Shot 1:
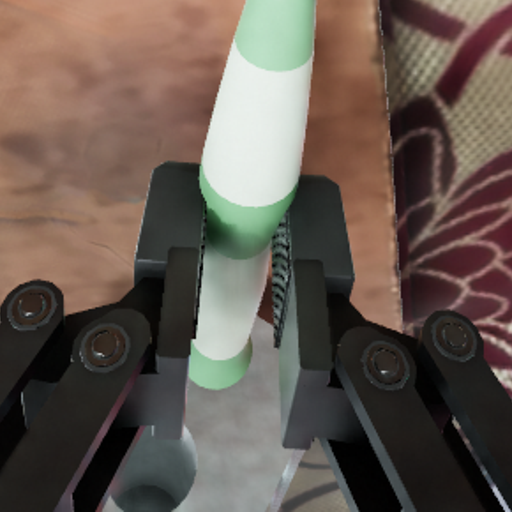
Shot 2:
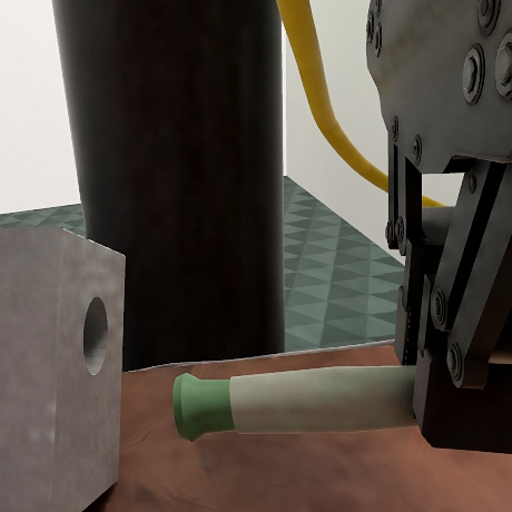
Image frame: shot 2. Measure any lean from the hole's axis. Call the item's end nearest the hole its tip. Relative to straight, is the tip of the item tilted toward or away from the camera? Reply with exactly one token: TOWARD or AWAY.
AWAY

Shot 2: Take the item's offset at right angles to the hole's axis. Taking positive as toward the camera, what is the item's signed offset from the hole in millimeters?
+2 mm

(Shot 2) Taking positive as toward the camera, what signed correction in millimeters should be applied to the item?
-2 mm

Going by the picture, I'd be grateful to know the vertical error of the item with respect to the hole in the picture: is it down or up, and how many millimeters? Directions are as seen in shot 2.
Down, 15 mm

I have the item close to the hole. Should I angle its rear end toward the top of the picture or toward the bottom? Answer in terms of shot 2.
Bottom

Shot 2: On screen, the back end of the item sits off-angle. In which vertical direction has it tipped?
Up

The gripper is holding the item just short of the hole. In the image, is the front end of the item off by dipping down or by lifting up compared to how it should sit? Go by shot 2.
down
